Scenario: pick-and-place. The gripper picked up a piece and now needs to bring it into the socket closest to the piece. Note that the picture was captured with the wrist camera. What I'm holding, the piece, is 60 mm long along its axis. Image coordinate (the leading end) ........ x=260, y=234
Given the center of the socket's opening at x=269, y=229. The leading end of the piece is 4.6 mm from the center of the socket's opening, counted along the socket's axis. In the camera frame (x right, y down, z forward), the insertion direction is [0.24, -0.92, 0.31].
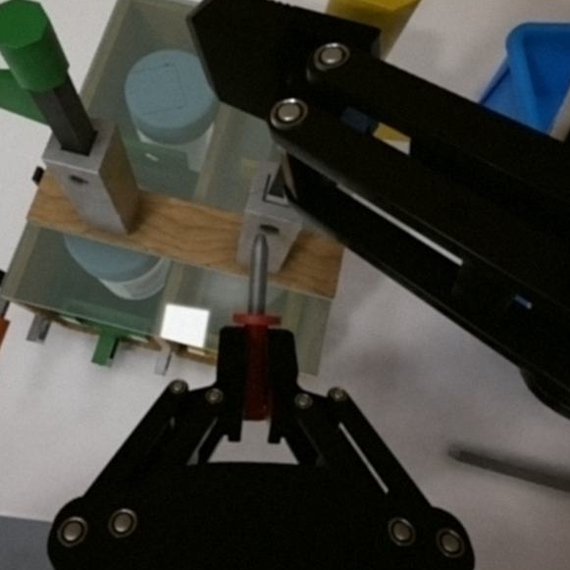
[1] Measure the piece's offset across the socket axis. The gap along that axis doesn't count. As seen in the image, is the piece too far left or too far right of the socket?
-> Too far left
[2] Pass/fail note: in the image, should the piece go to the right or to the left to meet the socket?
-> To the right
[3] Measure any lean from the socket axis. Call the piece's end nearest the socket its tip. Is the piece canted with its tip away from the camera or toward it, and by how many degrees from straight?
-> Tip toward the camera, 10°
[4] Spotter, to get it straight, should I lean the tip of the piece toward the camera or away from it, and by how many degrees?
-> Away from the camera, 10°
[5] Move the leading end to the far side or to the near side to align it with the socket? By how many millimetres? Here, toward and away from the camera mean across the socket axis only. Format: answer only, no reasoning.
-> 6 mm to the far side
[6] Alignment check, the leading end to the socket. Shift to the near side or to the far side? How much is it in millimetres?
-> 6 mm to the far side
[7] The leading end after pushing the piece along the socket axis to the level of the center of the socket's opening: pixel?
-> x=263, y=222
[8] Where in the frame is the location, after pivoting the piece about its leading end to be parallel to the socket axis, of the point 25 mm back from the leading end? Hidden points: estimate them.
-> x=243, y=305
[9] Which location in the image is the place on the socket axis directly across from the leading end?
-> x=266, y=241
